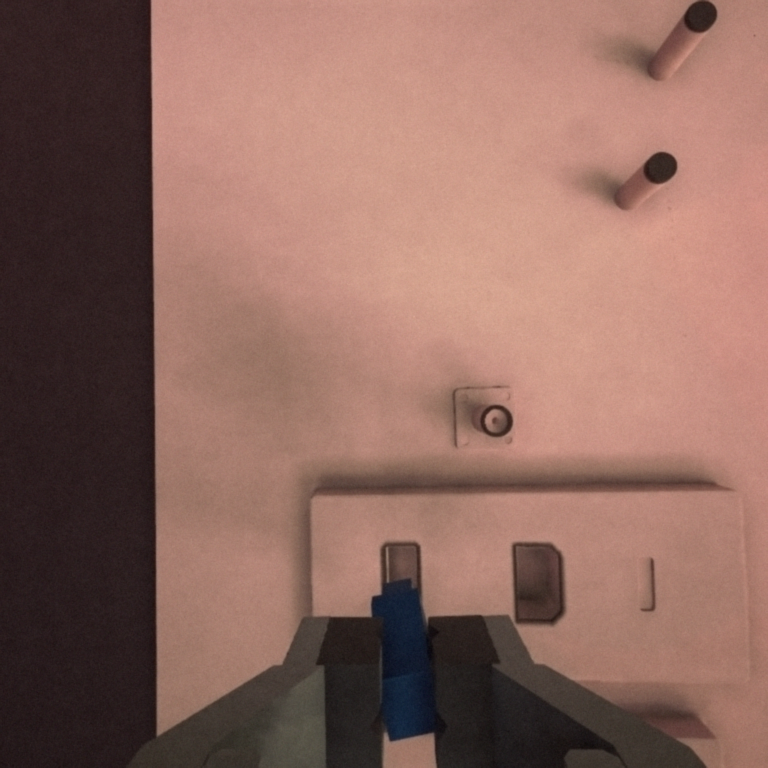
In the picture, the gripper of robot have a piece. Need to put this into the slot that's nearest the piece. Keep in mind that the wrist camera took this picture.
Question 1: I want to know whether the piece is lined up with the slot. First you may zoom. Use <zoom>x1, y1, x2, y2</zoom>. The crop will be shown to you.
<zoom>230, 430, 560, 760</zoom>
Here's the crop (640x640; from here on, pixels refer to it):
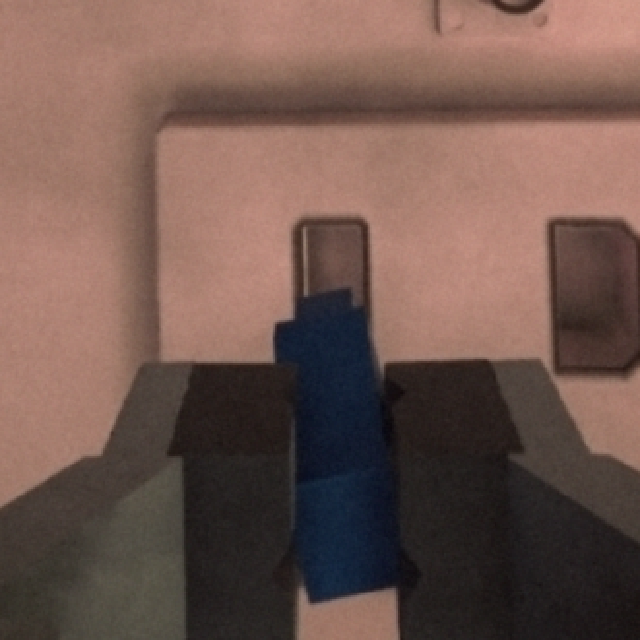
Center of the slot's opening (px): (333, 297)
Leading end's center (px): (342, 370)
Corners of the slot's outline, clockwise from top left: (301, 226), (361, 225), (365, 369), (305, 369)
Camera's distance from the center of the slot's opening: 13.2 cm
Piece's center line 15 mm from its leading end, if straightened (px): (342, 454)
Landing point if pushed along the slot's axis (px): (343, 274)

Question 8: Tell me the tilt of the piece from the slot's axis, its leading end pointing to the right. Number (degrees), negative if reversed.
-1

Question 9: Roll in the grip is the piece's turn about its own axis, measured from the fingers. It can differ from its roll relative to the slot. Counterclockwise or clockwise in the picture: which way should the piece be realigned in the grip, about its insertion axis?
clockwise

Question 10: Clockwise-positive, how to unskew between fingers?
+13°

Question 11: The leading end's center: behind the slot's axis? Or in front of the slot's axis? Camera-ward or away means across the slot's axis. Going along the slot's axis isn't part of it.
In front

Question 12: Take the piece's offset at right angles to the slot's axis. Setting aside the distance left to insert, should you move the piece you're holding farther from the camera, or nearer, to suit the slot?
Farther

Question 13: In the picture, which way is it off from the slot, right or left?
right

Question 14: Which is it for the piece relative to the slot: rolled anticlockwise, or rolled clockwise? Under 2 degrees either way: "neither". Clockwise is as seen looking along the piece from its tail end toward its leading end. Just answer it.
Anticlockwise

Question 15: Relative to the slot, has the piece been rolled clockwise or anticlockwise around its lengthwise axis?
Anticlockwise

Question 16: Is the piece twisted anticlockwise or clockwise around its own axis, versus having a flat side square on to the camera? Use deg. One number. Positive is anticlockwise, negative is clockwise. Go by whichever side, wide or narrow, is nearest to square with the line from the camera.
12
